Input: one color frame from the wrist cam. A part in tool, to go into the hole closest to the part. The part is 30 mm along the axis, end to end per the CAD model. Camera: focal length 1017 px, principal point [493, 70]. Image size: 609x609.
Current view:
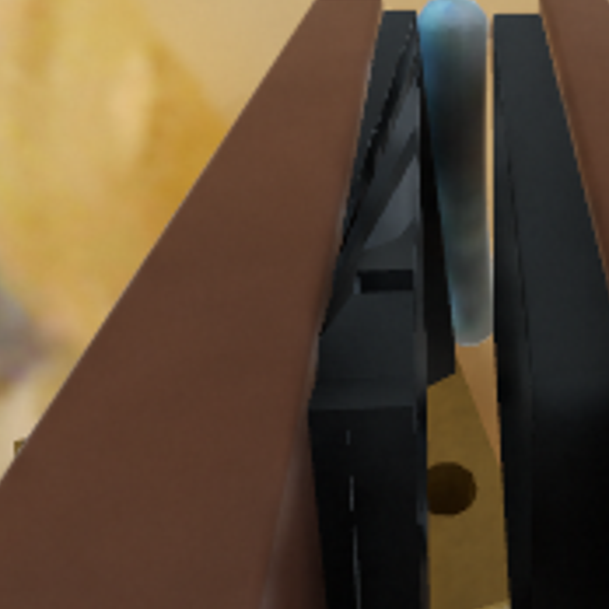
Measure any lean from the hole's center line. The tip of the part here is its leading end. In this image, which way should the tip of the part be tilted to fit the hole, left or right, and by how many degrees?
Left, 8 degrees
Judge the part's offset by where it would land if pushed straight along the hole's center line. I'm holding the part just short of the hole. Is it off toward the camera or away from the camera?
It's off toward the camera.
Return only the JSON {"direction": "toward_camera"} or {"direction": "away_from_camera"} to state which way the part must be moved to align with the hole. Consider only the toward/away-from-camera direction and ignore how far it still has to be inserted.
{"direction": "away_from_camera"}
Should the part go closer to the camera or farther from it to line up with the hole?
Farther
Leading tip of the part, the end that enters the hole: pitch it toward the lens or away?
Away
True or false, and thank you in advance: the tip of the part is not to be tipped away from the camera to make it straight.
False
